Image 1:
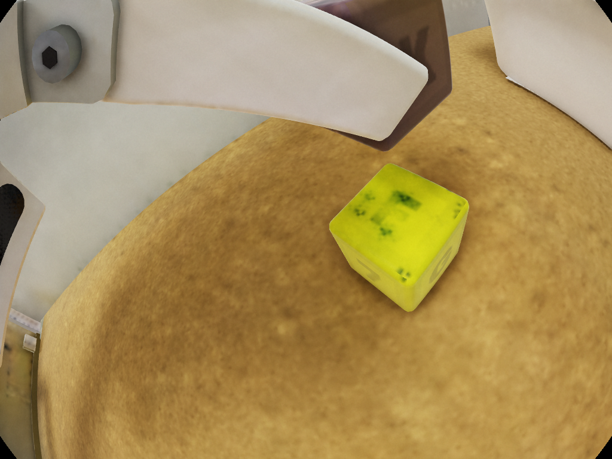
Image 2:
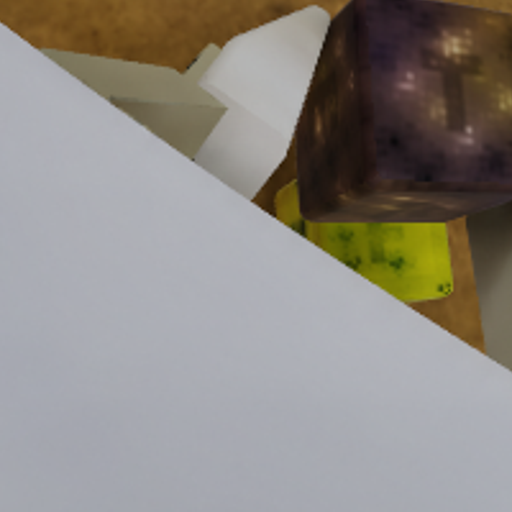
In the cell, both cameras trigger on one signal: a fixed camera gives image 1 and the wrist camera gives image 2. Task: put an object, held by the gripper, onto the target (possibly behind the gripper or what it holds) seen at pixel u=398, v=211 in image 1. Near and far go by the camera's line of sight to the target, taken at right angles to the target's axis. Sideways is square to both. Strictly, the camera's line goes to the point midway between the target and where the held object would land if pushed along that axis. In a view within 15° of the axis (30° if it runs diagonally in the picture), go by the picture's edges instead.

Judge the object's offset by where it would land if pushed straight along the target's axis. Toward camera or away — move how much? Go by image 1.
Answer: 22.5 mm toward the camera.

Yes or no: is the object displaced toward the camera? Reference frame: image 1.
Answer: No

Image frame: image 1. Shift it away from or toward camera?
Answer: Toward

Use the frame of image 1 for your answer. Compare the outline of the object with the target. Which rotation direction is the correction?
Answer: Counterclockwise

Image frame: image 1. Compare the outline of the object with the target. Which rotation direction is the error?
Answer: Clockwise
